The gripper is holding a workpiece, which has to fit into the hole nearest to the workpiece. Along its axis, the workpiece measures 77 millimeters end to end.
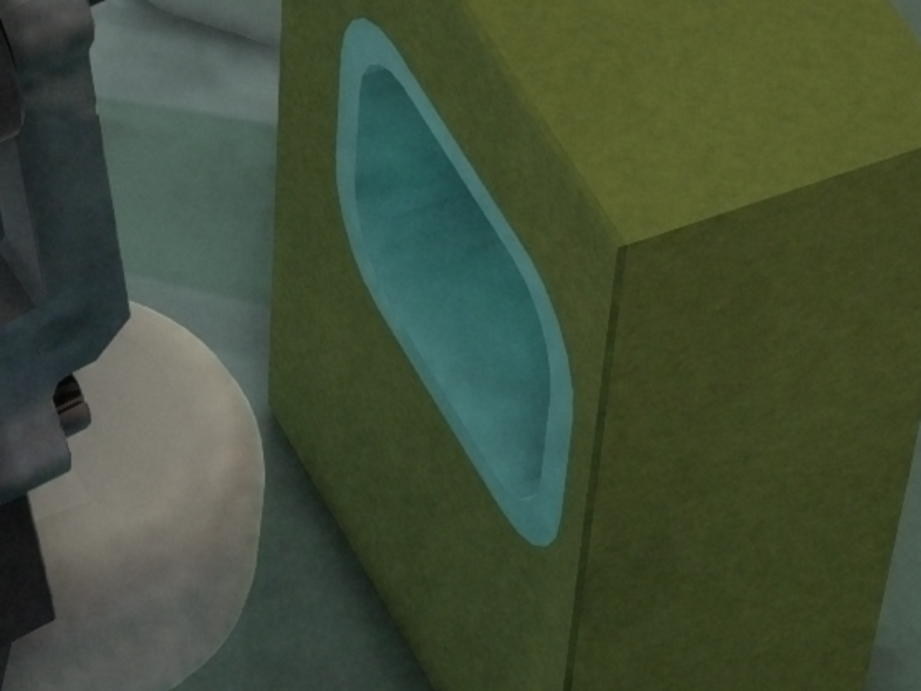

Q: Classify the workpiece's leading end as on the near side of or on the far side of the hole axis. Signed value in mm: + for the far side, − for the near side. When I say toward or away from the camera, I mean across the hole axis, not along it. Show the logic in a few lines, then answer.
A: Leading end at (236, 437), hole at (449, 282)
Gap along the axis ≈ 33.3 mm
Pushed straight in, it lands at (564, 326)
Its miss has a component of 95.7 px to the near side
Scale that way ≈ 3.46 px/mm
Offset = 95.7 / 3.46 = 27.7 mm
So: -27.7
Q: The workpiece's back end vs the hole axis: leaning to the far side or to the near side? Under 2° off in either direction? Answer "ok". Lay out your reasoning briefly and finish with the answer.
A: Leading end at (236, 437)
10 mm back along its center line: (137, 473)
If it were straight, that would be at (133, 471)
The difference has a component of 2.3 px to the near side
At about 2.78 px/mm, that's 2.3 / 2.78 = 0.8 mm
Its back end leans asin(0.8 / 10) = 5° that way, so its leading end points to the far side
So: near side
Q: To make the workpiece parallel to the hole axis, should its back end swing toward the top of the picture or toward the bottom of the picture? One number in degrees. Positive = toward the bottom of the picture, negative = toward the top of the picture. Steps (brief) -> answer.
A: Leading end at (236, 437)
10 mm back along its center line: (137, 473)
If it were straight, that would be at (133, 471)
The difference has a component of 2.4 px toward the bottom of the picture
At about 11.18 px/mm, that's 2.4 / 11.18 = 0.2 mm
Its back end leans asin(0.2 / 10) = 1° that way, so its leading end points toward the top of the picture
So: -1
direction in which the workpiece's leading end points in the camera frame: [0.84, -0.32, 0.43]
